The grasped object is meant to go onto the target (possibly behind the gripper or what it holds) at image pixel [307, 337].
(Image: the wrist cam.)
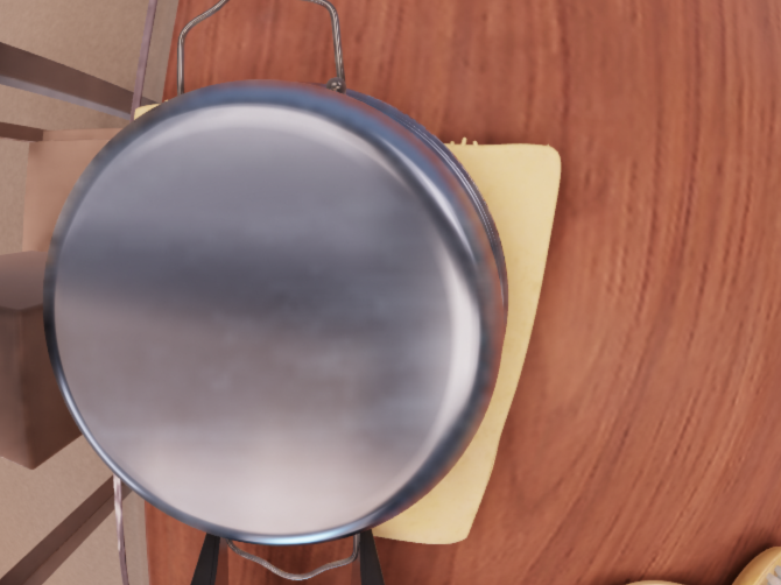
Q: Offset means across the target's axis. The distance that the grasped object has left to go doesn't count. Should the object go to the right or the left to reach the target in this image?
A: The right

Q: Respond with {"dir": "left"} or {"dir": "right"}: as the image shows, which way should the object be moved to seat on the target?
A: {"dir": "right"}

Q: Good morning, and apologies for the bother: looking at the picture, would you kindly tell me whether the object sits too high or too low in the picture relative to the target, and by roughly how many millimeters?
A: Too high, by 7.7 mm

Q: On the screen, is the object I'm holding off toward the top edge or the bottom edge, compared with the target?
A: top

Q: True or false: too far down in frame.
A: False
